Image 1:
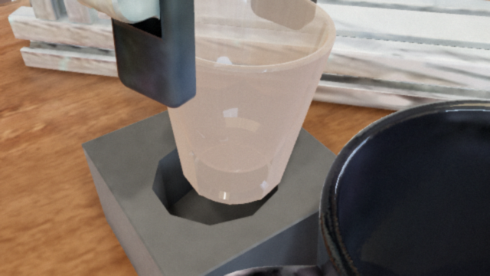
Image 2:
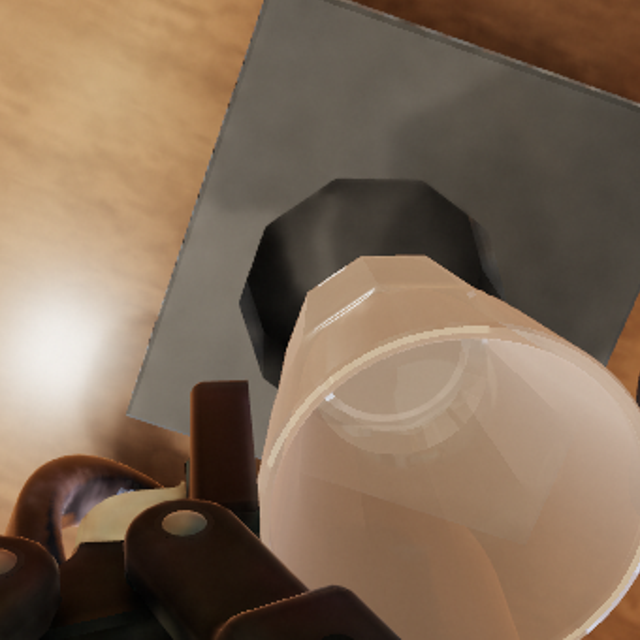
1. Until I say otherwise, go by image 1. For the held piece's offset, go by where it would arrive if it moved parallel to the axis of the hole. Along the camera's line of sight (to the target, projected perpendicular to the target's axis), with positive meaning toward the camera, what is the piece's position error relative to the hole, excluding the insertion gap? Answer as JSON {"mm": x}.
{"mm": 2.5}
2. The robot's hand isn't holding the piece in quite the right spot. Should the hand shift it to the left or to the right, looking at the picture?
It should shift it to the left.
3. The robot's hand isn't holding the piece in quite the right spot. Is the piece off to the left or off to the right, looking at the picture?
It's off to the right.
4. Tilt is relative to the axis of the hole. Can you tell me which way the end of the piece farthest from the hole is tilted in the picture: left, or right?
Right
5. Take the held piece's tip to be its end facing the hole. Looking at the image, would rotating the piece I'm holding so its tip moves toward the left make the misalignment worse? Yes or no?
Yes
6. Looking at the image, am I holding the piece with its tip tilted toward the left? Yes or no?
Yes
